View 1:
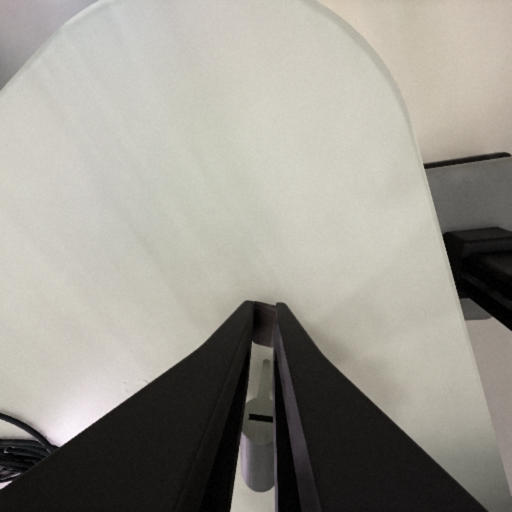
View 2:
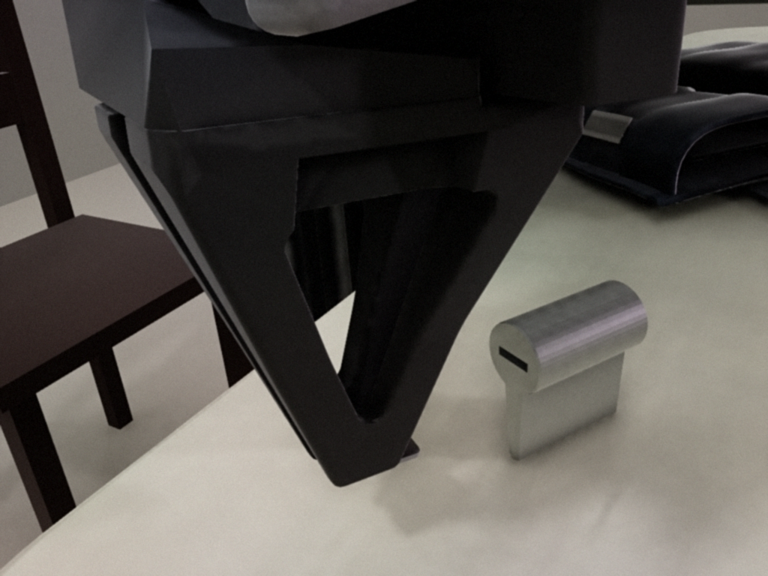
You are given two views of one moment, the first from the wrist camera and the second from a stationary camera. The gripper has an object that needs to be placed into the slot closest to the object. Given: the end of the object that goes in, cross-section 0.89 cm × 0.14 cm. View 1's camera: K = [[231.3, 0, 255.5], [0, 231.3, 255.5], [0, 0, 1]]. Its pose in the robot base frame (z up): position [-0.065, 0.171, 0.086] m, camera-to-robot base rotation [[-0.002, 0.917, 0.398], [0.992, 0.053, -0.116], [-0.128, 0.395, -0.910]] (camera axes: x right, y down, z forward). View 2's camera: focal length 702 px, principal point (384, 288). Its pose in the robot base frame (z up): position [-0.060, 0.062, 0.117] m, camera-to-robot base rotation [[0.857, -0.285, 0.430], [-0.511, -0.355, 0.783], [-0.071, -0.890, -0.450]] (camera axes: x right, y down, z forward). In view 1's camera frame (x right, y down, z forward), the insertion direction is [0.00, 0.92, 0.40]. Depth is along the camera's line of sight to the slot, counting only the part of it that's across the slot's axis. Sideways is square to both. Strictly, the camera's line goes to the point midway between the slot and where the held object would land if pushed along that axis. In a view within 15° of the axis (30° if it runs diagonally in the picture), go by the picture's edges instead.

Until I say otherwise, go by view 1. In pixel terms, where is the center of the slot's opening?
(261, 418)
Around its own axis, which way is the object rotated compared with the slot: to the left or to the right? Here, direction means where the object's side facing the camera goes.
left
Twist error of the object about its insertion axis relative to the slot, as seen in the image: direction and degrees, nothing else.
clockwise 12.6°
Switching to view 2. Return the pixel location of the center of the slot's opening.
(512, 359)
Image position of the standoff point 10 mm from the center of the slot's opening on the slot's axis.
(477, 373)
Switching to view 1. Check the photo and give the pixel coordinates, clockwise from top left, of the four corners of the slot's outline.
(249, 413), (274, 416), (273, 422), (248, 419)
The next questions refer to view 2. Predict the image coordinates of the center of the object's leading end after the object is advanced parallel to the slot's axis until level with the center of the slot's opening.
(514, 394)
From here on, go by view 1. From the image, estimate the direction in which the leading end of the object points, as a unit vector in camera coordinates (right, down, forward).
[0.00, 0.86, 0.52]
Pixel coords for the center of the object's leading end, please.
(263, 344)
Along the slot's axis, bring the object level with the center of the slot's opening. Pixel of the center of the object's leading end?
(262, 395)
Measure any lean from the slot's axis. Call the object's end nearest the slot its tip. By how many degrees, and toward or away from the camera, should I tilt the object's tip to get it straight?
7.7 degrees, toward the camera.
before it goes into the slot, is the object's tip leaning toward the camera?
no
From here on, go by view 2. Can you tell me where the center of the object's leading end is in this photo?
(411, 440)
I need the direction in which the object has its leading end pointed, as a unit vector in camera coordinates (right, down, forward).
[0.87, -0.16, 0.47]
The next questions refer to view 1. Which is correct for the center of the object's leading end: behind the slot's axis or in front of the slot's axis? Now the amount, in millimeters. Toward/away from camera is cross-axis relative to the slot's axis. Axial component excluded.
behind, 9 mm
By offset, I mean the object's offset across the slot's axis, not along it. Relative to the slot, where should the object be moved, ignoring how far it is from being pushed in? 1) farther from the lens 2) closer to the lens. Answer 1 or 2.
2
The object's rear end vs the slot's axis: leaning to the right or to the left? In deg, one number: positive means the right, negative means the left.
0.2
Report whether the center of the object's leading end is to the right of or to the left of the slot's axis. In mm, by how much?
0 mm
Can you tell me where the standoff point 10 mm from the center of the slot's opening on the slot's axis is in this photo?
(261, 400)
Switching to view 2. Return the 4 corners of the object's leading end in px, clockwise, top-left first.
(402, 424), (422, 451), (421, 456), (401, 429)
